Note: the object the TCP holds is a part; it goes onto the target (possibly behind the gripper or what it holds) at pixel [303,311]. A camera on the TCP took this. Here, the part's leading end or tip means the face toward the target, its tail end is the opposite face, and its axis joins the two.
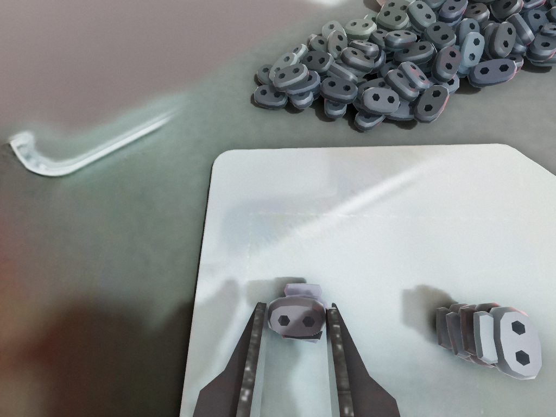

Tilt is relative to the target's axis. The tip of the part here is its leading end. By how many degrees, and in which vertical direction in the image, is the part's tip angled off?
27° up

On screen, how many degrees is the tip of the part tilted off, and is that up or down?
27°, up

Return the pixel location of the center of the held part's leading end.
[296, 311]

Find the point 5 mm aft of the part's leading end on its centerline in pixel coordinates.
[296, 317]

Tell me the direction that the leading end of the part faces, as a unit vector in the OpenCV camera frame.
[0.08, -0.11, 0.99]

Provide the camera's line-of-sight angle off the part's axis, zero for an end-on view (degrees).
28

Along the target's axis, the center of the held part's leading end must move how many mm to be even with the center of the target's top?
Can't tell exactly from nearly end-on: probably 0 to 12 mm. A look from the side would help.

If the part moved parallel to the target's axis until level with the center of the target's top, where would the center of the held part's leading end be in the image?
[296, 310]
